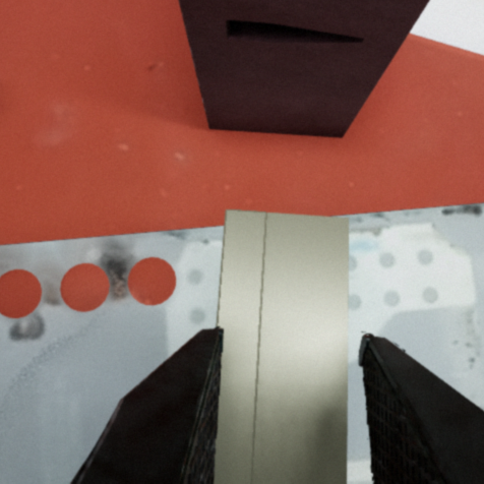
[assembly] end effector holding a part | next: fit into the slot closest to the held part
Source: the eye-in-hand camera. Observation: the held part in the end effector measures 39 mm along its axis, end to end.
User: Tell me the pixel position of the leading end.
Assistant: [287, 213]
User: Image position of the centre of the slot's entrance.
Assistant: [295, 35]
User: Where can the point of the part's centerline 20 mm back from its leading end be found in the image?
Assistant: [281, 344]
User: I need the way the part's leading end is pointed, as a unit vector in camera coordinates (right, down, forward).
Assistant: [0.05, -0.97, 0.23]
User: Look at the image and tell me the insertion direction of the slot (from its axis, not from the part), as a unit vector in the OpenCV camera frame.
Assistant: [0.05, -0.99, 0.12]
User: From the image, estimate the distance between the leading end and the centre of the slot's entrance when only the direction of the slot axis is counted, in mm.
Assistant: 31.1
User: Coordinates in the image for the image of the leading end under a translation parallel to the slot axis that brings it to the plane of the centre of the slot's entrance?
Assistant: [295, 29]
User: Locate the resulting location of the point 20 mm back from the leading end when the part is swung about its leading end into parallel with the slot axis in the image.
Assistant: [282, 343]
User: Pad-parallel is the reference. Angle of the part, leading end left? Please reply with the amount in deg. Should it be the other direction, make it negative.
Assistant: -1
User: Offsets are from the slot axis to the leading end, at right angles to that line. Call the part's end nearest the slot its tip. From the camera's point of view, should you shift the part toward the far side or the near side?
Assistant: The far side
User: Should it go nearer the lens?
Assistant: No
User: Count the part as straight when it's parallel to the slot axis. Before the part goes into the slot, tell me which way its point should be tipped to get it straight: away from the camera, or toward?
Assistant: Toward
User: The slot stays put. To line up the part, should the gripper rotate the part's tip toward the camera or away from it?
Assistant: Rotate the tip 7° toward the camera.
